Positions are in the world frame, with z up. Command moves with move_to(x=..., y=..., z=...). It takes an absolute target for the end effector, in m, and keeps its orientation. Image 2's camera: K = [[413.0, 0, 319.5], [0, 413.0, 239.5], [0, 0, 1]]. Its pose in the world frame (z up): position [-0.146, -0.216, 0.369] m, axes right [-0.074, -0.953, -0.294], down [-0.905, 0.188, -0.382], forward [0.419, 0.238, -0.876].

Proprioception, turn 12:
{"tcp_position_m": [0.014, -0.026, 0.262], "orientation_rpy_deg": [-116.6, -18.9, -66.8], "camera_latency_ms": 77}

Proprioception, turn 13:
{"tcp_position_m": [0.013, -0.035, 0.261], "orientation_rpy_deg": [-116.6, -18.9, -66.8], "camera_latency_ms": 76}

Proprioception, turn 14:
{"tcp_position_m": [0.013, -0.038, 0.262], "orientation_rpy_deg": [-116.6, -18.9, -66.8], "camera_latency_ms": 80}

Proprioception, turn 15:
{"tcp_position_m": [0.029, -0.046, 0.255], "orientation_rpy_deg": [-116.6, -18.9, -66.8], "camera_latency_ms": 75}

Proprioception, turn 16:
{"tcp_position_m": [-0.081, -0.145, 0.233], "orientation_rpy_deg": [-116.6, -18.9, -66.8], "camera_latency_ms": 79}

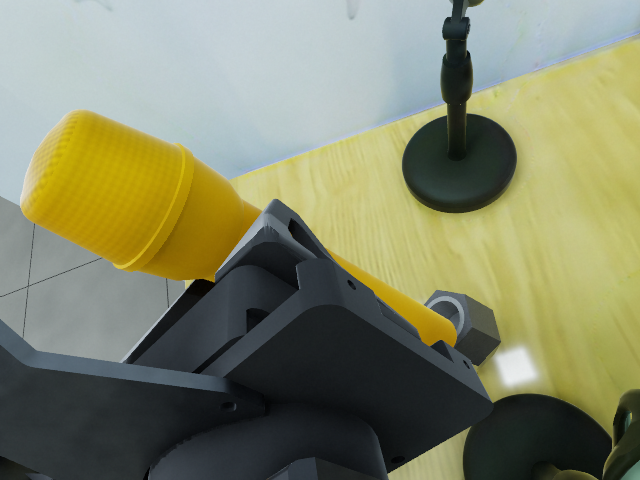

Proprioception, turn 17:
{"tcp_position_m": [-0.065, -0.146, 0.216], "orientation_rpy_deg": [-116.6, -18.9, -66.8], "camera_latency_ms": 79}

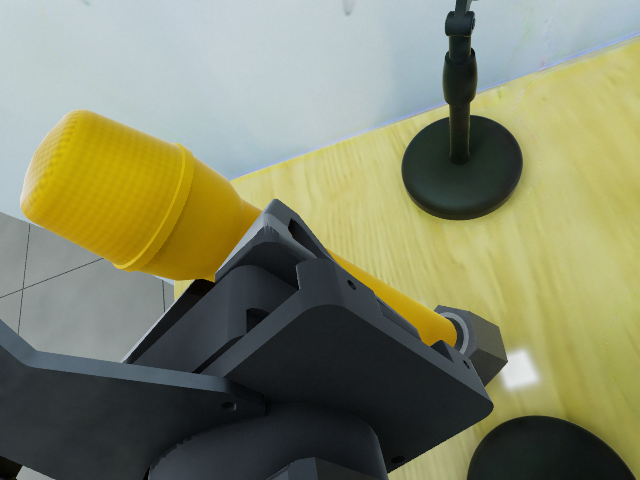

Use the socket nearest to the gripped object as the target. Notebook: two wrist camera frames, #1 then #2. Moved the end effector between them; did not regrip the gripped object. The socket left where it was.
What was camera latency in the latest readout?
79 ms

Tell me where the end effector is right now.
[-0.065, -0.146, 0.216]

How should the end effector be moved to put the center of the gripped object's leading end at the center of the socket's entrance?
move_to(x=-0.066, y=-0.148, z=0.213)

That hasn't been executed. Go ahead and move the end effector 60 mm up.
move_to(x=-0.065, y=-0.146, z=0.276)

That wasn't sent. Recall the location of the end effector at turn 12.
[0.014, -0.026, 0.262]
